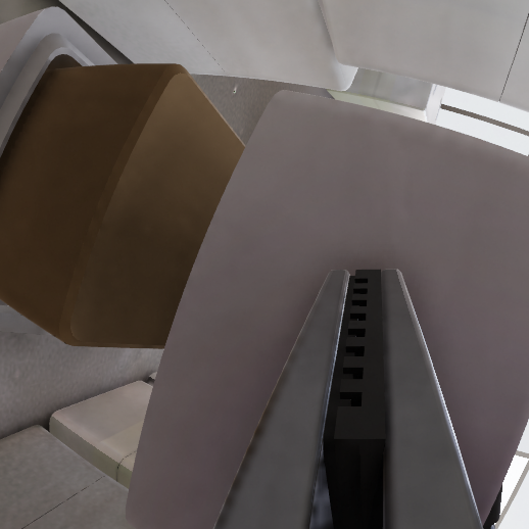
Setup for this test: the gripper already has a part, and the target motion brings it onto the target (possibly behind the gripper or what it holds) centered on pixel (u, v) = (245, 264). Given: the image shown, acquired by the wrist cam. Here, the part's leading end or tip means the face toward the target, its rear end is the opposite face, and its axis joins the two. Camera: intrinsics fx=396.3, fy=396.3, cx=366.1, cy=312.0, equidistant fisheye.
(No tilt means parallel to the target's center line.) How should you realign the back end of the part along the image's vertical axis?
Tilt it up
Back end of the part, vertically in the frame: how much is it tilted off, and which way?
2°, down
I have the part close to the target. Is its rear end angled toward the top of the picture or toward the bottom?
Bottom
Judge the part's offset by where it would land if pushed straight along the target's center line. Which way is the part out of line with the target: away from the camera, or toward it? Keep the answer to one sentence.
It is out of line away from the camera.
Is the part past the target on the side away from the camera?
Yes
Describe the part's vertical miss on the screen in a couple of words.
Too far down
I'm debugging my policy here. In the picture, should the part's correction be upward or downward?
Upward
